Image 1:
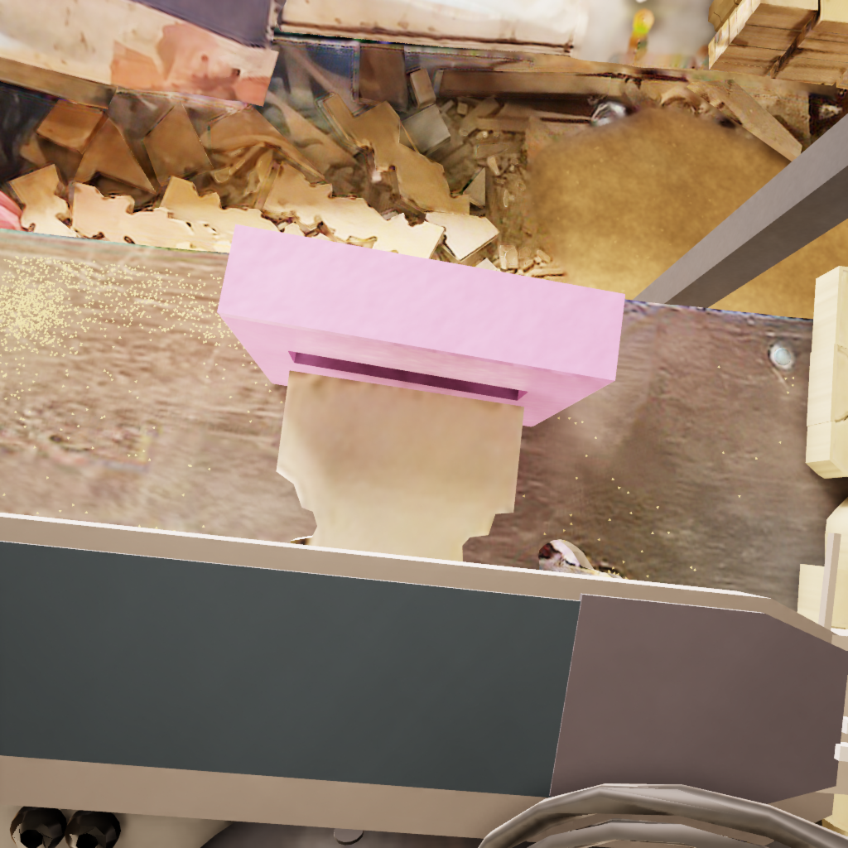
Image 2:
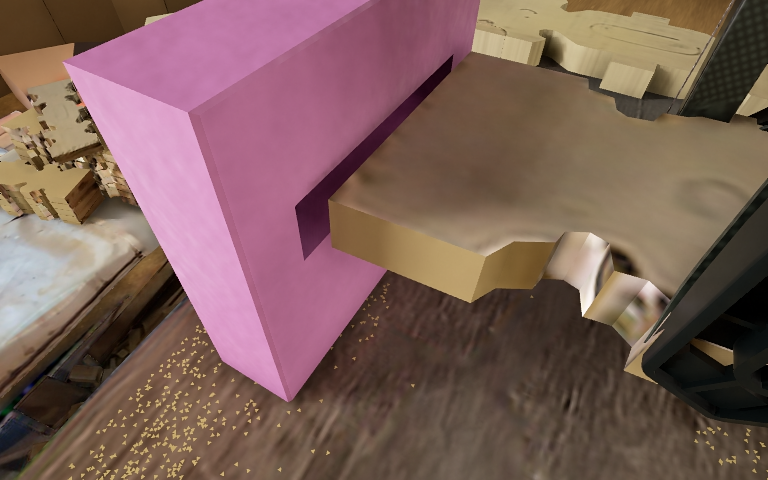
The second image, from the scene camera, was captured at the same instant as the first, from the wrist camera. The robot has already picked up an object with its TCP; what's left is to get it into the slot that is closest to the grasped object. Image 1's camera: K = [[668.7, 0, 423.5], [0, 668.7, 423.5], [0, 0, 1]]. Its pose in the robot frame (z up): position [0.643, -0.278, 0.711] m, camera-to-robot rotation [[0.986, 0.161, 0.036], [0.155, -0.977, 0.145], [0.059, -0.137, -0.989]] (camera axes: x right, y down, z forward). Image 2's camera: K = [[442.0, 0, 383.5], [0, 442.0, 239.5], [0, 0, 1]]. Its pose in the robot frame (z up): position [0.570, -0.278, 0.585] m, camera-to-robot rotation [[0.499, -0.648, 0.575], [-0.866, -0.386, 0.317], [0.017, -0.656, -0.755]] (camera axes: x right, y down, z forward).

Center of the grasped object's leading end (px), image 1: (407, 391)
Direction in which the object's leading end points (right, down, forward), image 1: [0.14, -0.98, 0.16]
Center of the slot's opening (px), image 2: (389, 142)
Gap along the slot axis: 5.1 mm
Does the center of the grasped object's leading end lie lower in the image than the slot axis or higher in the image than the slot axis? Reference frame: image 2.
Higher
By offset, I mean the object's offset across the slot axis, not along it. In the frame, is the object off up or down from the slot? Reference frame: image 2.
up
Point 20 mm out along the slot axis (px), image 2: (470, 172)
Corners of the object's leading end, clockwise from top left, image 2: (469, 50), (462, 94), (331, 247), (326, 198)
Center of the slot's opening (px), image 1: (407, 376)
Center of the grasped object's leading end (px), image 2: (411, 133)
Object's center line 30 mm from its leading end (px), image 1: (391, 498)
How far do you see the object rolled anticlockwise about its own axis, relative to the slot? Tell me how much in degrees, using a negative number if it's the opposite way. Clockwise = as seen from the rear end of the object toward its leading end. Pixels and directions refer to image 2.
0
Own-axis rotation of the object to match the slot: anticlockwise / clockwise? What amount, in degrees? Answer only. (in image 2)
0°
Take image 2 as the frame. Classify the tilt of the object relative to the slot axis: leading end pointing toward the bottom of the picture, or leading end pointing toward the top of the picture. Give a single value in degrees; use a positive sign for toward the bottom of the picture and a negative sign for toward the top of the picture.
1
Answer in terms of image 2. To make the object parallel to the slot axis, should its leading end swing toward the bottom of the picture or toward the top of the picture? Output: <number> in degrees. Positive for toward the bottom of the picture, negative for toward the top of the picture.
-1
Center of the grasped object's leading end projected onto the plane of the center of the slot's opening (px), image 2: (390, 126)
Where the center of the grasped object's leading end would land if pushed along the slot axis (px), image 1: (409, 374)
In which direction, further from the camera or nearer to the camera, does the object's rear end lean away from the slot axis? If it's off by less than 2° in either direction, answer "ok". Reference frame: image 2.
ok
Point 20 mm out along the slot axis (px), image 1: (396, 445)
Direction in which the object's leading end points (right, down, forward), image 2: [-0.87, -0.37, 0.32]
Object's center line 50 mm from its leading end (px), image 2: (654, 213)
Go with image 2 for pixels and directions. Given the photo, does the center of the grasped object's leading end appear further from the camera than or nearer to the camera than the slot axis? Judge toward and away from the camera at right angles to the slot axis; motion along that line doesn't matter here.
Nearer
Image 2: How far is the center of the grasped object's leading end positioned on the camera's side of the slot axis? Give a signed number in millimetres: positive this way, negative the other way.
2.2
